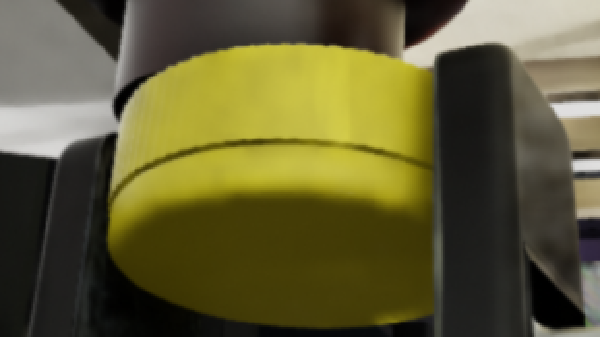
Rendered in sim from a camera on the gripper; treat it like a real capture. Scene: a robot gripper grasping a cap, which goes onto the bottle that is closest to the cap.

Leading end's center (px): [308, 143]
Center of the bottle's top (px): [258, 123]
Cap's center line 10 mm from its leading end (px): [303, 229]
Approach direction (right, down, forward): [0.04, -0.92, 0.38]
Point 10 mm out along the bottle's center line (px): [251, 208]
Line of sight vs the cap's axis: 62 deg
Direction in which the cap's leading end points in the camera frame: [0.04, -0.87, 0.49]
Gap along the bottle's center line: 0.33 cm
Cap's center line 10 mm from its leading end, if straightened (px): [303, 233]
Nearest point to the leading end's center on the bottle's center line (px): [256, 151]
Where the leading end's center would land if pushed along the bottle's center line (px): [309, 115]
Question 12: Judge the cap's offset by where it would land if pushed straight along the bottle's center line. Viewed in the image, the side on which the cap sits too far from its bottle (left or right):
Right
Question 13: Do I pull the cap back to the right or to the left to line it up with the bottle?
left
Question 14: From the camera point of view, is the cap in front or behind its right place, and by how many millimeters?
In front, 3.3 mm
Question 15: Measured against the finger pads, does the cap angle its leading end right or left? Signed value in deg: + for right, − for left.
0
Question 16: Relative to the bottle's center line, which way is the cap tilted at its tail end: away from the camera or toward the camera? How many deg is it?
7 deg toward
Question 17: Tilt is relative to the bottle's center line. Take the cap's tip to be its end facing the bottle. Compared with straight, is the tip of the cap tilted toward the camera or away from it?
The tip is tilted 7° away from the camera.
